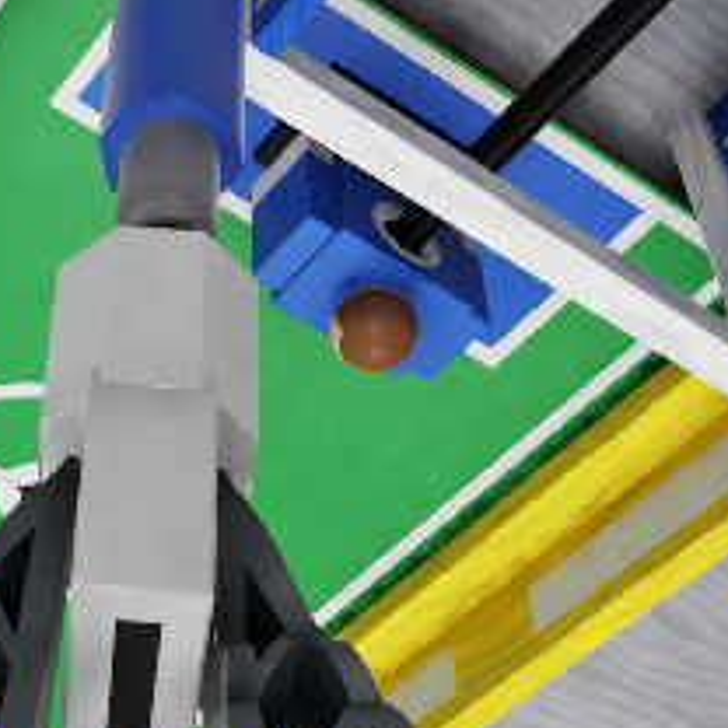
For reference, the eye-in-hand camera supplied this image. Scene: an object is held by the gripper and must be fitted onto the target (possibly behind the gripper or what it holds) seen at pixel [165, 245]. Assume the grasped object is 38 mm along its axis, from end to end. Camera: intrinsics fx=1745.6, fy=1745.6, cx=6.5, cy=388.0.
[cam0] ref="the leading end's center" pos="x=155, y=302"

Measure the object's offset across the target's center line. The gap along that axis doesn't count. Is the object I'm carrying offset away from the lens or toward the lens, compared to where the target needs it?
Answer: It's offset away from the lens.

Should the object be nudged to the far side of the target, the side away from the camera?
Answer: No

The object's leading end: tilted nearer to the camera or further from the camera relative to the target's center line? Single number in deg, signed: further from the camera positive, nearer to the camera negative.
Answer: -4.1

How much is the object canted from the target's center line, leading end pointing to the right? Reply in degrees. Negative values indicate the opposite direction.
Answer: -0.3

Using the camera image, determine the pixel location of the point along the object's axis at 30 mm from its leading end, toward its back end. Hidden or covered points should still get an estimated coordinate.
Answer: x=138, y=591

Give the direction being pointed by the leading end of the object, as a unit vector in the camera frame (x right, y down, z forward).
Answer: [0.10, -0.70, 0.70]

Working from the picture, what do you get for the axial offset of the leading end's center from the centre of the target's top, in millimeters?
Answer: 2.4 mm

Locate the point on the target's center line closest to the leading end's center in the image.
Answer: x=164, y=263

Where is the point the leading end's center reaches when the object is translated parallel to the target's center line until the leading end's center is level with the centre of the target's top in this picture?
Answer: x=156, y=284

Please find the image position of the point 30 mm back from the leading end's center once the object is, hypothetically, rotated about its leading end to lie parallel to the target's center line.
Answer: x=137, y=570
